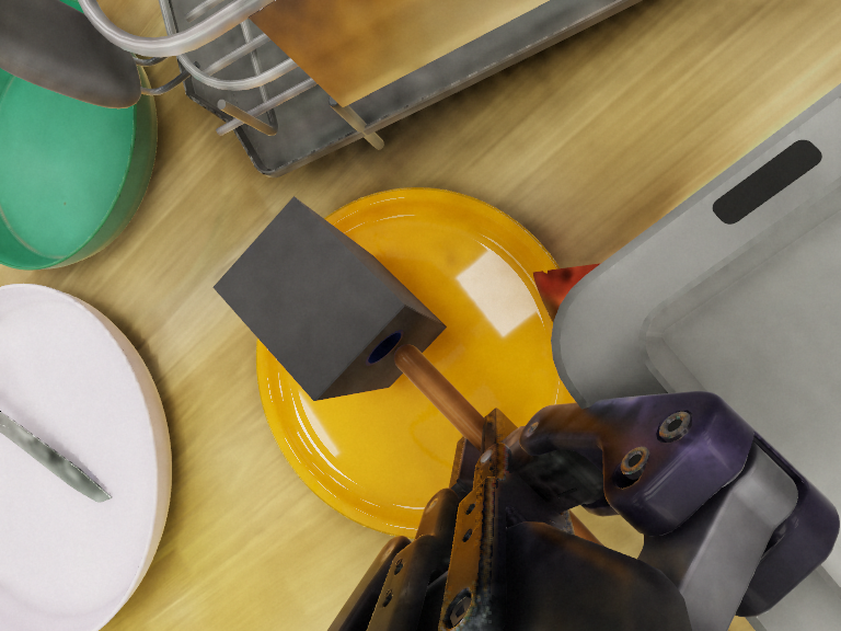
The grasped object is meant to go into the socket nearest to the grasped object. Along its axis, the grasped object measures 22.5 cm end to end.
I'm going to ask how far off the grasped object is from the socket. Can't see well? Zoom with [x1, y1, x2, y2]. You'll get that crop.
[350, 300, 500, 450]
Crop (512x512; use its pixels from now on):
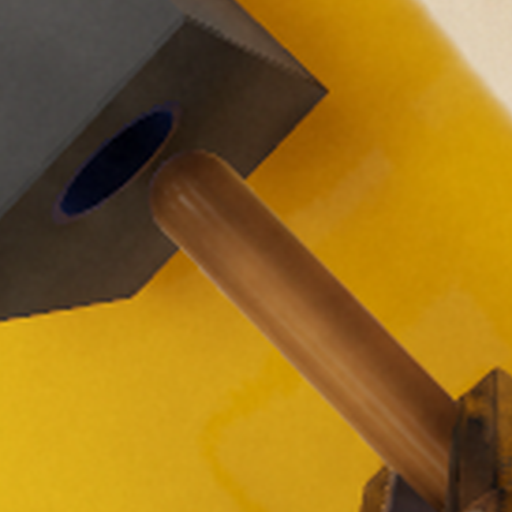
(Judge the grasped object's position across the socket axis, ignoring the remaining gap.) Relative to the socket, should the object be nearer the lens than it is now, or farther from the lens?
Nearer
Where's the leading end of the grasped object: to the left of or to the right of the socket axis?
Right
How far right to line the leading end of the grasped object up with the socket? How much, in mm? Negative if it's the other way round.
-3.5
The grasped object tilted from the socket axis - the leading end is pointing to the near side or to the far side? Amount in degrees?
8° to the near side
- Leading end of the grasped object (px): (163, 163)
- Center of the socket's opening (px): (118, 163)
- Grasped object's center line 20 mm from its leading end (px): (287, 292)
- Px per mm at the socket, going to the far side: 2.1
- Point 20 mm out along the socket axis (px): (246, 294)
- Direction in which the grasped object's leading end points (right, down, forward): [-0.70, -0.71, 0.10]
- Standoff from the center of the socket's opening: 2.4 mm
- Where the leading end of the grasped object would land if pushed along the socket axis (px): (148, 148)
